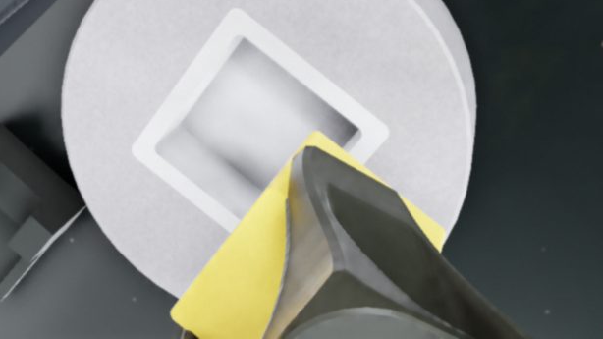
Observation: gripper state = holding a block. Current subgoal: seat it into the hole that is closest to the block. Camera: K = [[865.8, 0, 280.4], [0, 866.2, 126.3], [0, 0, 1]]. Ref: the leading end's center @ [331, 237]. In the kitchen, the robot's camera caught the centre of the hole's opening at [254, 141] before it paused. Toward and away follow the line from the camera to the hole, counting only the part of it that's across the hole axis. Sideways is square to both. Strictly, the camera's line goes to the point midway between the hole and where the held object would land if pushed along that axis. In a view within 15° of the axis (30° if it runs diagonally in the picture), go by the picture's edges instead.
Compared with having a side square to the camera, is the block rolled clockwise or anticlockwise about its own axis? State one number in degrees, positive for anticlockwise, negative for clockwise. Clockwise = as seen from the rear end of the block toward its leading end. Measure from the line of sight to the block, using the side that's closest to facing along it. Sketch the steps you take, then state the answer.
Across its leading end, its midline runs from [267, 187] to [395, 288]
Square to the camera, that would run from [260, 198] to [403, 277]
So it's rolled about 11° clockwise
So: -11
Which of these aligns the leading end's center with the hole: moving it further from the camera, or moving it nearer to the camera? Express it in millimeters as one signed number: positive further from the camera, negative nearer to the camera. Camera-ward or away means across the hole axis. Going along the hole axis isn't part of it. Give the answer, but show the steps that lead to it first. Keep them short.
Leading end at [331, 237], hole at [254, 141]
Gap along the axis ≈ 19.8 mm
Pushed straight in, it lands at [347, 200]
Its miss has a component of 2.5 px further from the camera
Scale that way ≈ 3.91 px/mm
Offset = 2.5 / 3.91 = 0.6 mm
So: -0.6
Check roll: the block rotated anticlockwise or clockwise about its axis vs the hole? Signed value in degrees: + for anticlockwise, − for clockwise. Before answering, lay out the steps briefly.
Across its leading end, its midline runs from [267, 187] to [395, 288]
Matched to the hole, that would run from [268, 185] to [394, 290]
So it's rolled about 1° anticlockwise
So: 1
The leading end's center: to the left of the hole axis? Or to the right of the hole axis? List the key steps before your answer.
Leading end at [331, 237], hole at [254, 141]
Gap along the axis ≈ 19.8 mm
Pushed straight in, it lands at [347, 200]
Its miss has a component of 109.4 px to the right
Scale that way ≈ 4.33 px/mm
Offset = 109.4 / 4.33 = 25.3 mm
So: Right
